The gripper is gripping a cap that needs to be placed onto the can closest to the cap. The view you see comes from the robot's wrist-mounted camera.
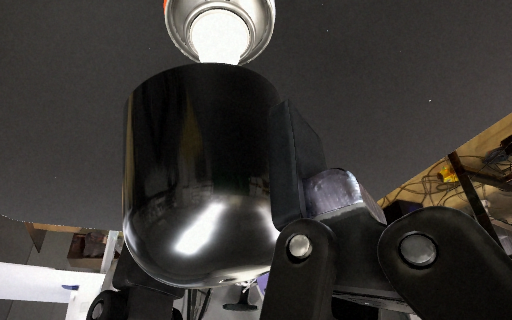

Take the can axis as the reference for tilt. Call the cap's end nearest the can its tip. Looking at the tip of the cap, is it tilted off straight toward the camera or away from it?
Toward
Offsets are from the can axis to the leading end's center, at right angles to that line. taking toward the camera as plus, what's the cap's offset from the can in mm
+4.6 mm
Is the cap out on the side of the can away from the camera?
No
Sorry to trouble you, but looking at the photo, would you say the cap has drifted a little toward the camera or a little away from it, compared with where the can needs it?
toward
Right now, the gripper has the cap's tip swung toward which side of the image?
Left
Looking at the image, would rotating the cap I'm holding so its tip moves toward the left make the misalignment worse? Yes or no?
Yes
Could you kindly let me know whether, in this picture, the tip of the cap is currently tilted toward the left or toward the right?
The tip is tilted toward the left.
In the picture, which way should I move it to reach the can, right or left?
right
